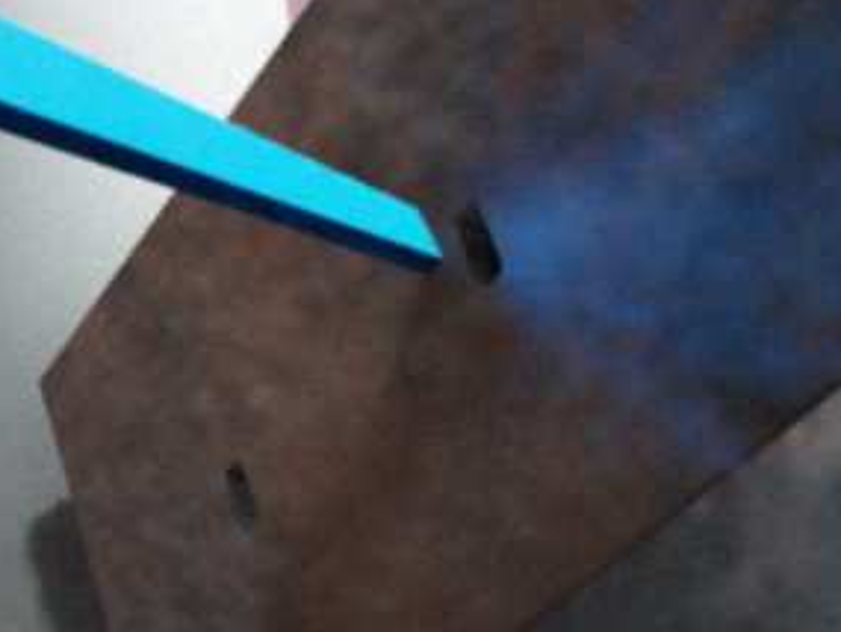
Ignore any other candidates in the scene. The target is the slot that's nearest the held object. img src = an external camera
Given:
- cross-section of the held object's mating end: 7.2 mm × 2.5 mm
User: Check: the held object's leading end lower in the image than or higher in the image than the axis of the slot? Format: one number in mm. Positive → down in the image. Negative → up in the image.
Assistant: 1.0

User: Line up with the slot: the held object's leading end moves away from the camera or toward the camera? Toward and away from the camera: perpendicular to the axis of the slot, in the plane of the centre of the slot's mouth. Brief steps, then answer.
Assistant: Leading end at x=426, y=244, slot at x=477, y=244
Gap along the axis ≈ 3.4 mm
Pushed straight in, it lands at x=454, y=250
Its miss has a component of 22.0 px away from the camera
Scale that way ≈ 7.0 px/mm
Offset = 22.0 / 7.0 = 3.1 mm
=> toward

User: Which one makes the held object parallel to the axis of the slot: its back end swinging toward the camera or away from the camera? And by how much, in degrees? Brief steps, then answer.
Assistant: If it were straight, the held object would be seen about 51° from end-on
It's seen about 45° from end-on
Its back end leans 51 - 45 = 6° toward the camera, so its leading end points away from the camera
=> 6° away

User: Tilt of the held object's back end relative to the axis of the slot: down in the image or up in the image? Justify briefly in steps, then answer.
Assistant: Leading end at x=426, y=244
30 mm back along its center line: x=164, y=138
If it were straight, that would be at x=130, y=180
The difference has a component of 47.9 px up in the image
At about 13.41 px/mm, that's 47.9 / 13.41 = 3.6 mm
Its back end leans asin(3.6 / 30) = 7° that way, so its leading end points down in the image
=> up
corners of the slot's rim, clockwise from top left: x=474, y=195, x=504, y=269, x=480, y=293, x=452, y=220
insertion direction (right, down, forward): [0.70, -0.03, 0.71]
